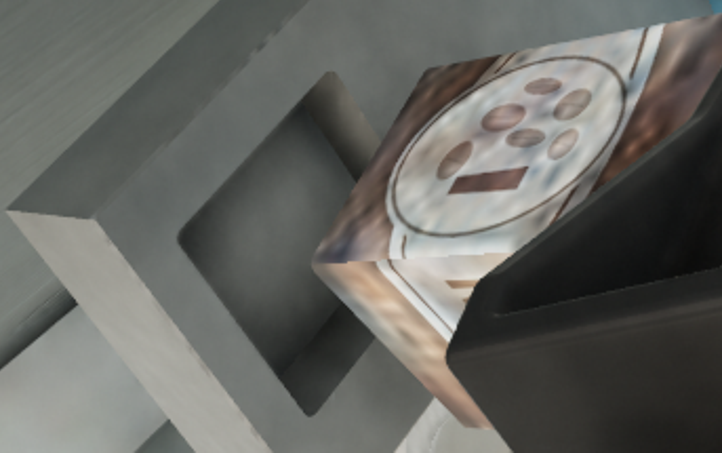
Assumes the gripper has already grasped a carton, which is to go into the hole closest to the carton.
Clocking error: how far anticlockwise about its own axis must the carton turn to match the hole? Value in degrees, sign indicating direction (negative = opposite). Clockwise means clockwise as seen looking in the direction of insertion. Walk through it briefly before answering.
Across its leading end, its midline runs from [391, 352] to [502, 148]
Matched to the hole, that would run from [382, 341] to [510, 158]
So it's rolled about 7° anticlockwise
Answer: -7
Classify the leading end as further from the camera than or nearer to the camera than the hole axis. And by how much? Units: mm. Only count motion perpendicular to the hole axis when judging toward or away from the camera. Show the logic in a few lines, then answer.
Leading end at [449, 245], hole at [321, 240]
Gap along the axis ≈ 24.2 mm
Pushed straight in, it lands at [344, 234]
Its miss has a component of 22.8 px further from the camera
Scale that way ≈ 4.98 px/mm
Offset = 22.8 / 4.98 = 4.6 mm
Answer: 4.6 mm further
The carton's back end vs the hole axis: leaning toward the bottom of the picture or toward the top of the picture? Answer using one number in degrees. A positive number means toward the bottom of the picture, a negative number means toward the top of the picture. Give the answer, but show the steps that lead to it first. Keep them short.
Leading end at [449, 245]
10 mm back along its center line: [498, 241]
If it were straight, that would be at [497, 250]
The difference has a component of 8.4 px toward the top of the picture
At about 7.22 px/mm, that's 8.4 / 7.22 = 1.2 mm
Its back end leans asin(1.2 / 10) = 7° that way, so its leading end points toward the bottom of the picture
Answer: -7
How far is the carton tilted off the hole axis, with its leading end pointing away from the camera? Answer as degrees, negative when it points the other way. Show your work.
If it were straight, the carton would be seen about 43° from end-on
It's seen about 44° from end-on
Its back end leans 44 - 43 = 1° further from the camera, so its leading end points nearer to the camera
Answer: -1
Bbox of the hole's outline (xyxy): [173, 66, 448, 421]
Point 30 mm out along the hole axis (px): [453, 255]
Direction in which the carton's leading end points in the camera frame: [-0.67, 0.18, 0.71]
